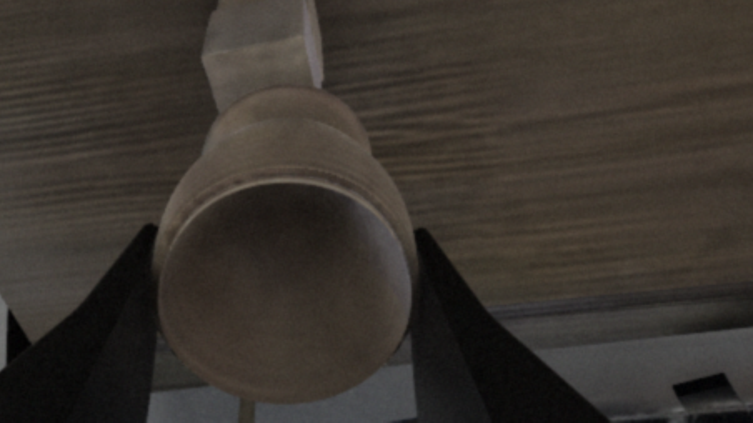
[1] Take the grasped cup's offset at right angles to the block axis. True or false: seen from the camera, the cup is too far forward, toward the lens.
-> True
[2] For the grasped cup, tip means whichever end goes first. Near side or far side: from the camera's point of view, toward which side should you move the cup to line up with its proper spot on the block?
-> Far side
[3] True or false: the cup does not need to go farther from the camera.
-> False
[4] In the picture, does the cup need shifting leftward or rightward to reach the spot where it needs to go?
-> It needs shifting leftward.
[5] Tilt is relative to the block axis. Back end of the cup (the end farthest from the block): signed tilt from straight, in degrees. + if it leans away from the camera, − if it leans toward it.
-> -14.0°
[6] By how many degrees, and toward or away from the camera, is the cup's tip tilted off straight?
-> 14.0 degrees, away from the camera.
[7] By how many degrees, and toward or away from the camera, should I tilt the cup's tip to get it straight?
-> 14.0 degrees, toward the camera.
